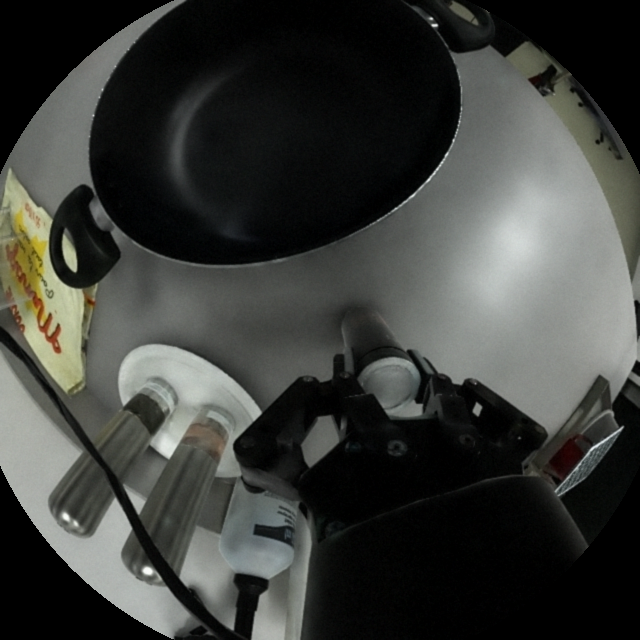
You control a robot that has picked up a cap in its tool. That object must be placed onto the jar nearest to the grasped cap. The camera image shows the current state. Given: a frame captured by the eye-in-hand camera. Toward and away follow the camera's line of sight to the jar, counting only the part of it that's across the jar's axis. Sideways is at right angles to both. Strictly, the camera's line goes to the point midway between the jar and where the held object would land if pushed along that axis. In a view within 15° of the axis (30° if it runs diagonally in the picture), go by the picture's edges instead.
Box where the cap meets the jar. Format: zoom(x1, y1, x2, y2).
zoom(310, 320, 430, 440)
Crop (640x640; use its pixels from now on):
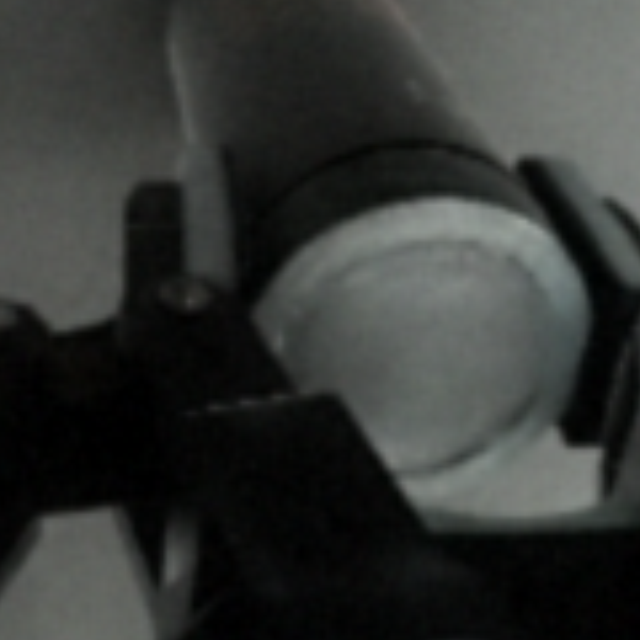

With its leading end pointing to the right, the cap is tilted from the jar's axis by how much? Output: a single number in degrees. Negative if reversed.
1

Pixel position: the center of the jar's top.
(392, 291)

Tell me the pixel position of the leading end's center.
(394, 304)

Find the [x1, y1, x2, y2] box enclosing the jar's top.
[227, 139, 549, 425]

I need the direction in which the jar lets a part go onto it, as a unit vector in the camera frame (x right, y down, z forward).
[0.00, -0.33, 0.95]

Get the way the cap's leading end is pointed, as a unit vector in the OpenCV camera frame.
[0.03, -0.32, 0.95]

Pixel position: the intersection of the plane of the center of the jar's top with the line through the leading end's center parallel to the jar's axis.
(388, 291)

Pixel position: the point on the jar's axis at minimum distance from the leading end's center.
(397, 304)
